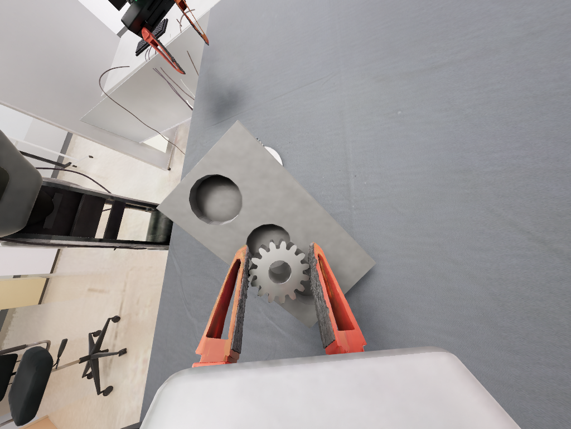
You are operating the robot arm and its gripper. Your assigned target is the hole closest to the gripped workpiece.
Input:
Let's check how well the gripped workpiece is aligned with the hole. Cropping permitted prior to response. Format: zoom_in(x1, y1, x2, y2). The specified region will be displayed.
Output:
zoom_in(220, 190, 330, 300)
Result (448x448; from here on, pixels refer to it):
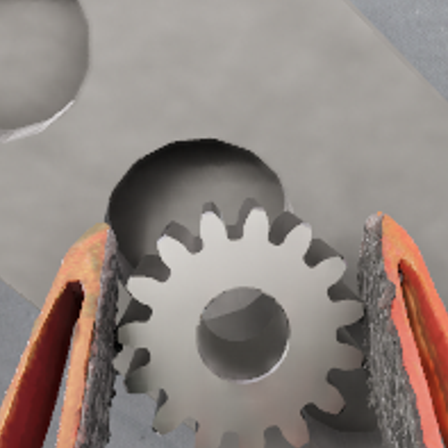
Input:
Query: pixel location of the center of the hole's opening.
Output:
[200, 231]
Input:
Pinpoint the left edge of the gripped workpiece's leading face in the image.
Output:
[132, 319]
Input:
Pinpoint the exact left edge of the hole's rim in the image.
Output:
[103, 246]
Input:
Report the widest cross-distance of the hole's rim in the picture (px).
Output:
192
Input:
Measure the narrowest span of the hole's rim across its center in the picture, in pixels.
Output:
179
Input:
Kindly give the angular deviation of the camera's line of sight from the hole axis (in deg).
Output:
21
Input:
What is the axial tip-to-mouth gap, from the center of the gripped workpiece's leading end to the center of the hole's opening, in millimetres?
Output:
32.0
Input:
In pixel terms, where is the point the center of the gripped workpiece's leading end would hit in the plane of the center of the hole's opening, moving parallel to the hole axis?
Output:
[226, 242]
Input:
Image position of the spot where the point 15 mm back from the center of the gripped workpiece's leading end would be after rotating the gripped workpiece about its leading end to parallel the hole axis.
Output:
[244, 340]
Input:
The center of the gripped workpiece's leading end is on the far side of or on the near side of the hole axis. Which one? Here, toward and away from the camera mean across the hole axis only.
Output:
far side
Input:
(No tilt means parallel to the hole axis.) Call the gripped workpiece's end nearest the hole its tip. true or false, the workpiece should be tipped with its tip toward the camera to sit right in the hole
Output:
true
